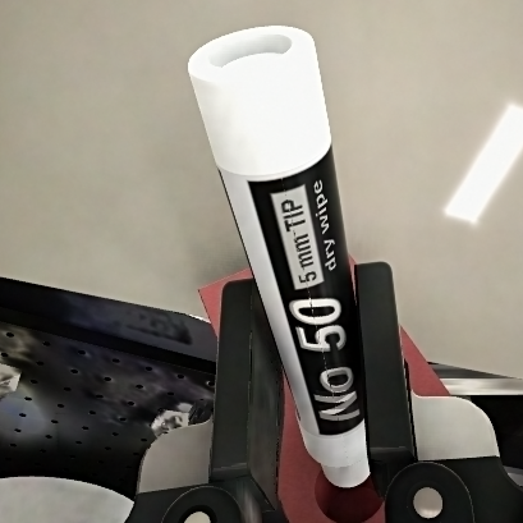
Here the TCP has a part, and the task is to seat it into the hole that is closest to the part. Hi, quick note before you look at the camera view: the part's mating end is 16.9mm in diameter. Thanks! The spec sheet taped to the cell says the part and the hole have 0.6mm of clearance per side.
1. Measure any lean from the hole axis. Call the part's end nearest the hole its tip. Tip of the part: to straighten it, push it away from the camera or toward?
Away
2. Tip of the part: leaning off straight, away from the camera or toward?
Toward
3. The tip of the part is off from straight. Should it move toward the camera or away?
away
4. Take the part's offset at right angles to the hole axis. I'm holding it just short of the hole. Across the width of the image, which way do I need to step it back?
To the left.
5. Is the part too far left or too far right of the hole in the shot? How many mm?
Right, 0.9 mm
